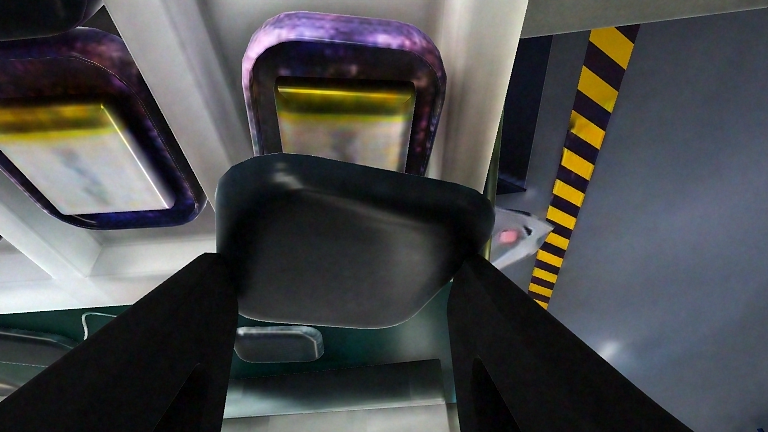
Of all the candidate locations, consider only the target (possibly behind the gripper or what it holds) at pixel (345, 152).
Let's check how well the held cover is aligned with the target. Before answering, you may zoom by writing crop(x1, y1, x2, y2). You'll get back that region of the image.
crop(110, 32, 510, 432)
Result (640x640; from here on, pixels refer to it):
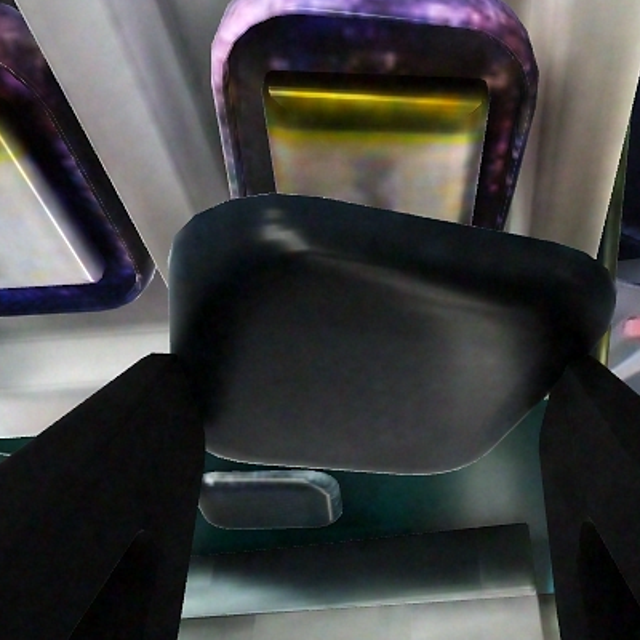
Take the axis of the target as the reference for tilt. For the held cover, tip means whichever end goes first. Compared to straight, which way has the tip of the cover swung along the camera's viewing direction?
Toward the camera
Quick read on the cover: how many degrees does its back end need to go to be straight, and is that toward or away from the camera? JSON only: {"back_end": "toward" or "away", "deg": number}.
{"back_end": "toward", "deg": 6}
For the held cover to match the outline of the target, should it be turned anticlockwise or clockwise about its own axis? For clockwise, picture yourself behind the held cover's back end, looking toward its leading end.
anticlockwise
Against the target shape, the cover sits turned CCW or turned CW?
CW
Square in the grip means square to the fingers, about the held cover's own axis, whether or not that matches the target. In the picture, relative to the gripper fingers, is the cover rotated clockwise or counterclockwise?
It's rotated clockwise.
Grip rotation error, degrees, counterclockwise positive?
-14°
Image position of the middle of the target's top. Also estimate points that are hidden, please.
(377, 193)
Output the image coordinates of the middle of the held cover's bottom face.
(371, 365)
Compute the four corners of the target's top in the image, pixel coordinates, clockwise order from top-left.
(257, 87), (493, 97), (466, 272), (285, 268)
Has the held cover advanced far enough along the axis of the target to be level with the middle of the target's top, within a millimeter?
no
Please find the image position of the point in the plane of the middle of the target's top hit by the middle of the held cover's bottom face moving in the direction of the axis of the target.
(376, 193)
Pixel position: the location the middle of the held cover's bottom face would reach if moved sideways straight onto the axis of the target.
(371, 365)
